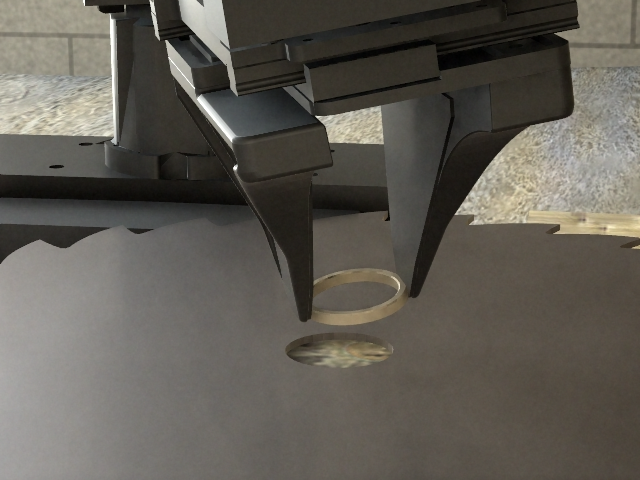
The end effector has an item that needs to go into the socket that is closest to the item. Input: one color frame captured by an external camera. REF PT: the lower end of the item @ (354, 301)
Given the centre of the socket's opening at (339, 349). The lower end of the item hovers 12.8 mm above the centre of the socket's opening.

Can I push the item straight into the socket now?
Not yet. Swing the item's top 7° right and 8° farther from the camera, pivoting on its lower end. Shift the item 4.5 mm left and 4.3 mm closer to the camera. Then guide it straight in.
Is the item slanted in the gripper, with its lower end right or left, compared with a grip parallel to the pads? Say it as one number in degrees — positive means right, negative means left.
0
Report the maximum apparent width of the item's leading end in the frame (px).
108
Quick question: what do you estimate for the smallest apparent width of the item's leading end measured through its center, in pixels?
46
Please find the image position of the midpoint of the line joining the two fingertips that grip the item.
(358, 304)
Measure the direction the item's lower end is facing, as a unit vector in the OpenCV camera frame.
[0.13, 0.91, 0.39]
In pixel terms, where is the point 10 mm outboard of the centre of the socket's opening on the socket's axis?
(338, 315)
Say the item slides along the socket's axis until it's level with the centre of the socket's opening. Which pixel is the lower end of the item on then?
(355, 344)
